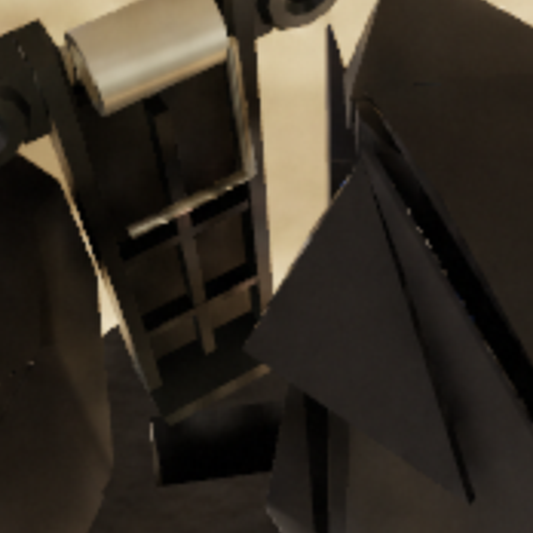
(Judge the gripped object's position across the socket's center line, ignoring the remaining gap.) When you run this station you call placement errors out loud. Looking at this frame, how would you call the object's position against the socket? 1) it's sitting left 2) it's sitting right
1

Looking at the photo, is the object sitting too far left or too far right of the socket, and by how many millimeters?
Too far left, 0.7 mm

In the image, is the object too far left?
Yes

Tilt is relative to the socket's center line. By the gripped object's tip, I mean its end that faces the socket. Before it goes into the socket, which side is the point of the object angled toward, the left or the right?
It's angled toward the right.

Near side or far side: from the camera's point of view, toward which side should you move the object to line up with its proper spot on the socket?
Near side

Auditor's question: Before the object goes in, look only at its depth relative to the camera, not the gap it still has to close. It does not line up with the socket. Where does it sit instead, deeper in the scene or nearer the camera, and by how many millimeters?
Deeper in the scene, 3.4 mm

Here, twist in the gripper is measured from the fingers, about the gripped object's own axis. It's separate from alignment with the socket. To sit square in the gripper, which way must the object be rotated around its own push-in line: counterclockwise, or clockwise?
It must be rotated clockwise, by 27 degrees.

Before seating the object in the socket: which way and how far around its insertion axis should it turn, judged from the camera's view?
clockwise 21°
